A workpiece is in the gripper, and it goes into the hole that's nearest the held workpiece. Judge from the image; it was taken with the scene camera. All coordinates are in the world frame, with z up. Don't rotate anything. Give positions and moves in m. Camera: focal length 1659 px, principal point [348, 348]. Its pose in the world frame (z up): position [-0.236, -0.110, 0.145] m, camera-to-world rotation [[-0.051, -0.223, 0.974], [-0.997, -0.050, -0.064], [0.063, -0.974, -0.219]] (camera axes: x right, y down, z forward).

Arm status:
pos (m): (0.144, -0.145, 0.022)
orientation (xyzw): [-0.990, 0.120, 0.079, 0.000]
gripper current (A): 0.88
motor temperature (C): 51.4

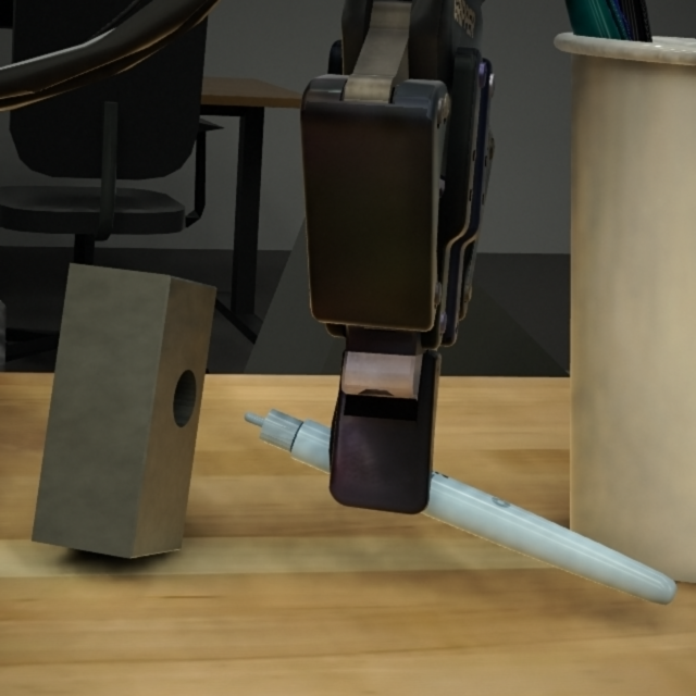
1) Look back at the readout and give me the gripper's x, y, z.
(0.144, -0.145, 0.022)
